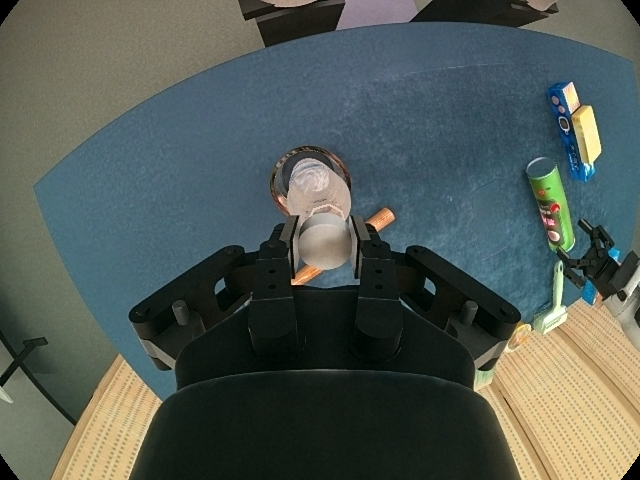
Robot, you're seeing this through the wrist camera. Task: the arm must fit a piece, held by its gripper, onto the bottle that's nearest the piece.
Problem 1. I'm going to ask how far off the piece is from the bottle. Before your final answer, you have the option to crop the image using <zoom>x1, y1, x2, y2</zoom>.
<zoom>280, 190, 380, 290</zoom>
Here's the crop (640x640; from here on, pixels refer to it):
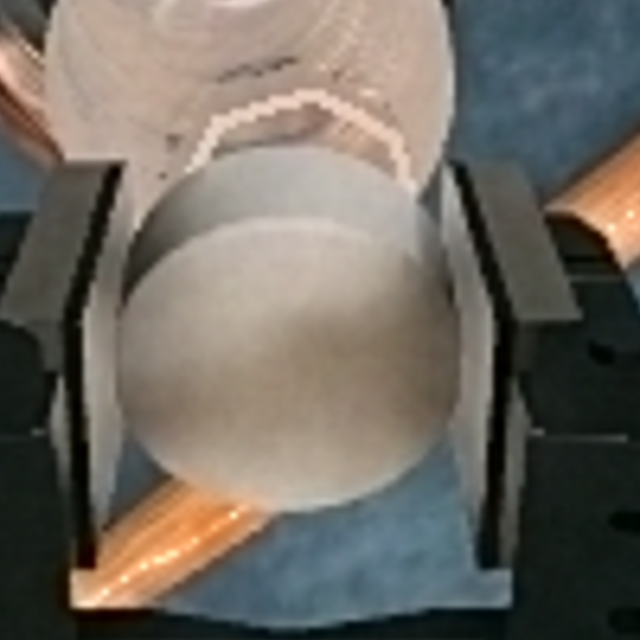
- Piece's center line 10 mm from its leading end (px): (287,352)
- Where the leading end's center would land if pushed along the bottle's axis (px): (277,258)
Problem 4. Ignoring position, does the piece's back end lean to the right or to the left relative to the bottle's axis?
Left
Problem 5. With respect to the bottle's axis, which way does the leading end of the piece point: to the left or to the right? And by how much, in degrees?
8° right
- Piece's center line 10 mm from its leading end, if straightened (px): (298,333)
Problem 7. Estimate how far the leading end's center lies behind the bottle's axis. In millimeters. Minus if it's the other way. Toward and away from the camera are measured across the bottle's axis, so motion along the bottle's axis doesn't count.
3.9
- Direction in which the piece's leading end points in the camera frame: [0.01, -0.53, 0.85]
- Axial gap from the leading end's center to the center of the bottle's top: 9.8 mm
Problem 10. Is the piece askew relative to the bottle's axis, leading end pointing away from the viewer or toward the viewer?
Toward
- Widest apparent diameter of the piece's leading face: 328 px
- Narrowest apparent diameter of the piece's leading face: 280 px
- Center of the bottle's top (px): (297,212)
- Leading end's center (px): (287,293)
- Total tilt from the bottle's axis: 12°
